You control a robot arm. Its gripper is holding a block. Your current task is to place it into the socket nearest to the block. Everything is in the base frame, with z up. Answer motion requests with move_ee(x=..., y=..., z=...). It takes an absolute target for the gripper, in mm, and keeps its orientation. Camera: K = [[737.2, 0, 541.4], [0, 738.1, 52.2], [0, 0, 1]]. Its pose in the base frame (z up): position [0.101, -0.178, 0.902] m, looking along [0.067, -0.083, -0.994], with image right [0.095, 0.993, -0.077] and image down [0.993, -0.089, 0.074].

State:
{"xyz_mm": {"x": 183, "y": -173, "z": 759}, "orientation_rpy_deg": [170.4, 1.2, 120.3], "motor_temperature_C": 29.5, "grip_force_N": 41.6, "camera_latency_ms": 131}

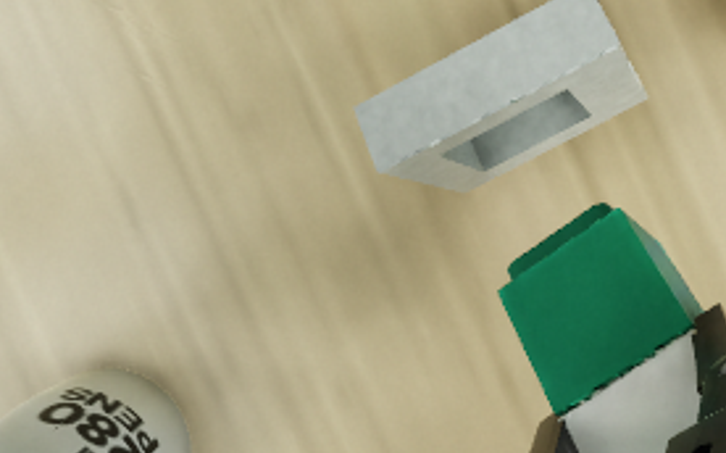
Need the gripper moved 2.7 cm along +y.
move_ee(x=183, y=-146, z=759)
